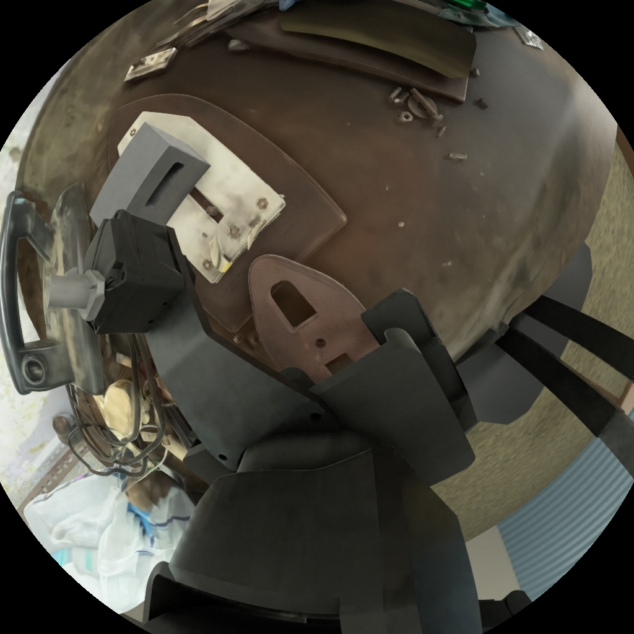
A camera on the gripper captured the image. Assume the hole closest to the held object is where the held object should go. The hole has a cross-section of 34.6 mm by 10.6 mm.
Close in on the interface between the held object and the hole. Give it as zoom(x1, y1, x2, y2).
zoom(50, 80, 380, 410)
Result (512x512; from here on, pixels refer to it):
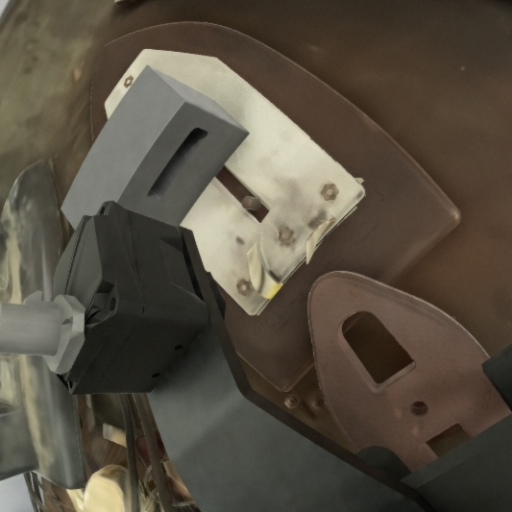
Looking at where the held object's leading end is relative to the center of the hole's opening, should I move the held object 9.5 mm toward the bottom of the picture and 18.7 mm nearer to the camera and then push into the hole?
Not yet. Swing the held object's rear end 7° toward the top of the picture and 4° nearer to the camera, pivoting on its leading end. Then make that move, and slide it straight in.
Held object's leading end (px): (320, 277)
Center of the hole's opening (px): (175, 164)
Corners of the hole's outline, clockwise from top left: (195, 126), (209, 132), (160, 199), (144, 198)
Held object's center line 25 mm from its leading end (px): (357, 325)
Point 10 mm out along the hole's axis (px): (189, 178)
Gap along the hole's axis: 74.4 mm
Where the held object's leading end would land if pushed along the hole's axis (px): (208, 164)
